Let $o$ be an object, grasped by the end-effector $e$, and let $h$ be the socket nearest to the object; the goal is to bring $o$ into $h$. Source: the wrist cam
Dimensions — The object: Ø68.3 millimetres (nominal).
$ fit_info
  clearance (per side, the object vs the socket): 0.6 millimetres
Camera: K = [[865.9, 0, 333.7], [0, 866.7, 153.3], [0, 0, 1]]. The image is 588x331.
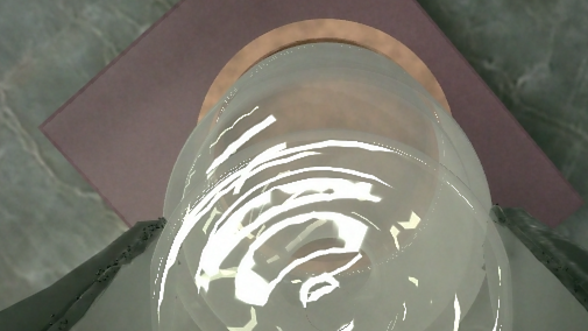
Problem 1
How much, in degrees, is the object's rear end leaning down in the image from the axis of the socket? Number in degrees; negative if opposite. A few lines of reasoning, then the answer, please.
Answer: Leading end at [326, 164]
50 mm back along its center line: [327, 209]
If it were straight, that would be at [328, 194]
The difference has a component of 15.5 px down in the image
At about 4.42 px/mm, that's 15.5 / 4.42 = 3.5 mm
Its rear end leans asin(3.5 / 50) = 4° that way, so its leading end points up in the image
Final answer: 4
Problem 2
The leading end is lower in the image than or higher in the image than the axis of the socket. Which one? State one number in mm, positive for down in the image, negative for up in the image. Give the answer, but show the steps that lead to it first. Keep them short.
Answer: Leading end at [326, 164], socket at [325, 151]
Gap along the axis ≈ 24.1 mm
Pushed straight in, it lands at [326, 153]
Its miss has a component of 2.5 px down in the image
Scale that way ≈ 3.23 px/mm
Offset = 2.5 / 3.23 = 0.8 mm
Final answer: 0.8
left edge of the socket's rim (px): [212, 151]
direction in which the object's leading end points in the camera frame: [-0.01, -0.19, 0.98]
